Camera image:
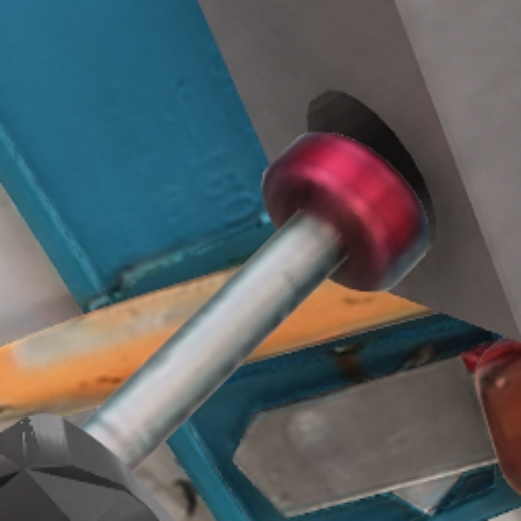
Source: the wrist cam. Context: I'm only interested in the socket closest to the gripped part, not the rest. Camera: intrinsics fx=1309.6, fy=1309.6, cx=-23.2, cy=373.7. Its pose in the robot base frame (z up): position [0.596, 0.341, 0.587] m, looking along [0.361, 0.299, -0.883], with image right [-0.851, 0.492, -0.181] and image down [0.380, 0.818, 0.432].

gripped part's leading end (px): [363, 193]
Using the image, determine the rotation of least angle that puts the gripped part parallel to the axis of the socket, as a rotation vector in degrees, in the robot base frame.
[4, 8, -7]
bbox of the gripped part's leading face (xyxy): [295, 125, 435, 258]
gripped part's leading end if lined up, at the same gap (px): [344, 190]
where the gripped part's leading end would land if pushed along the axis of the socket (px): [387, 177]
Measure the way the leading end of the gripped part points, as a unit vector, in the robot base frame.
[-0.79, -0.15, -0.59]
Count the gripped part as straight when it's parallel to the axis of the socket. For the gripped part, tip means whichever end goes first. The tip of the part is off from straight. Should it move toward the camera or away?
toward
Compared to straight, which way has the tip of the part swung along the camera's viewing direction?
Away from the camera
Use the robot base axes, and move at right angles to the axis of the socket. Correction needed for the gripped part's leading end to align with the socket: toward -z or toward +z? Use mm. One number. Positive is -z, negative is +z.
3.6
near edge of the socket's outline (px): [406, 149]
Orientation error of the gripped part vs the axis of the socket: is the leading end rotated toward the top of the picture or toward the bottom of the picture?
up
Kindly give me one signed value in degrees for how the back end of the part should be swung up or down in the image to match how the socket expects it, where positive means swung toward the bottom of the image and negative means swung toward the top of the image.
-11°
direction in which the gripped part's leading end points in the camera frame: [0.71, -0.68, 0.19]
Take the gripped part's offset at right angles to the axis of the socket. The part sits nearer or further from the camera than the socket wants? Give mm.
Nearer, 3.8 mm.
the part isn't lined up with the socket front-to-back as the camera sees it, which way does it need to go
back, away from the camera
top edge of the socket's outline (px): [314, 94]
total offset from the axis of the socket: 4.1 mm
